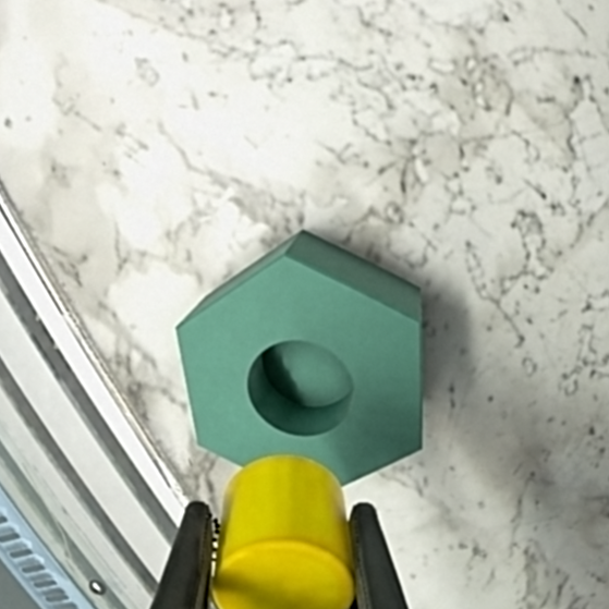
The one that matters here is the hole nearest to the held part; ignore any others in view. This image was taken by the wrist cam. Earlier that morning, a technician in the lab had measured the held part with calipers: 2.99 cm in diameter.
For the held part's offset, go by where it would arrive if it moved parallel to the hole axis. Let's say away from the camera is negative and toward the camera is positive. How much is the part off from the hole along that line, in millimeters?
-10 mm

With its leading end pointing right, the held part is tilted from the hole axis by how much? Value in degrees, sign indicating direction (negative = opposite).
-12

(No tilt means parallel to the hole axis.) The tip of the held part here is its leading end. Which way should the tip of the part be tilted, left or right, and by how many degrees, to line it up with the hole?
Right, 12 degrees

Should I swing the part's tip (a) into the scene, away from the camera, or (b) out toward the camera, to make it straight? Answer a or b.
b

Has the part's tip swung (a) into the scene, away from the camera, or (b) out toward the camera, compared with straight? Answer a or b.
a
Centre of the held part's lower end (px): [283, 503]
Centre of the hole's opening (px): [299, 390]
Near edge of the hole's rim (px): [315, 343]
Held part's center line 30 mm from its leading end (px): [284, 591]
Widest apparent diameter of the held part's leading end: 121 px
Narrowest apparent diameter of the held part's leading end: 93 px
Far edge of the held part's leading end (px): [267, 545]
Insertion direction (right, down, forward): [0.26, -0.40, 0.88]
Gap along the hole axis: 37 mm
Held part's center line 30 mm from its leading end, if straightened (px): [253, 589]
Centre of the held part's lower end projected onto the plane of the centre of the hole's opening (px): [309, 425]
